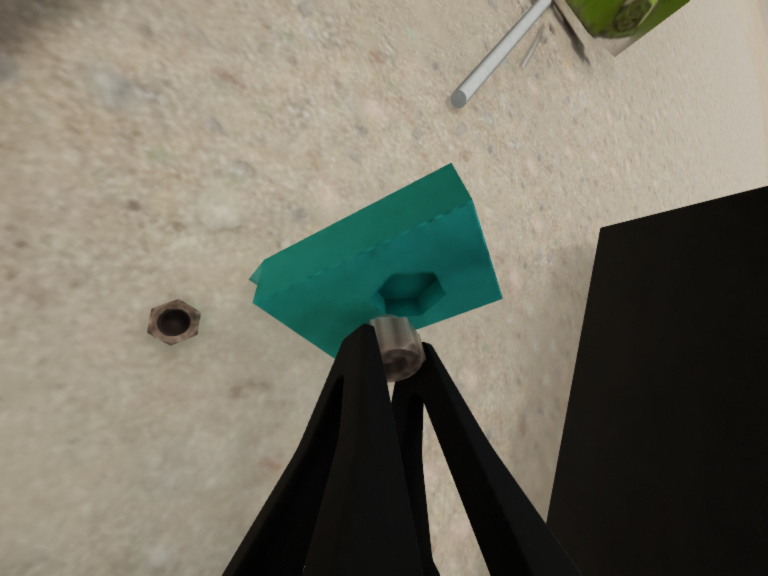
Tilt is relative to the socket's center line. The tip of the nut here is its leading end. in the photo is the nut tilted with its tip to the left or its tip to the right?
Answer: left

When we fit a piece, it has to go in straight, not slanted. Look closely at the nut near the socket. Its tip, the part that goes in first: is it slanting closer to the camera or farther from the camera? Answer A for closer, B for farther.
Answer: B

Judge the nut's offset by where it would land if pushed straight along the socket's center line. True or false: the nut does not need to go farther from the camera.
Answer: True

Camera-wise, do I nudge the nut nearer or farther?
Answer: nearer

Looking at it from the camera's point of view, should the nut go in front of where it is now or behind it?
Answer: front

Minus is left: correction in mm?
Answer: 10 mm
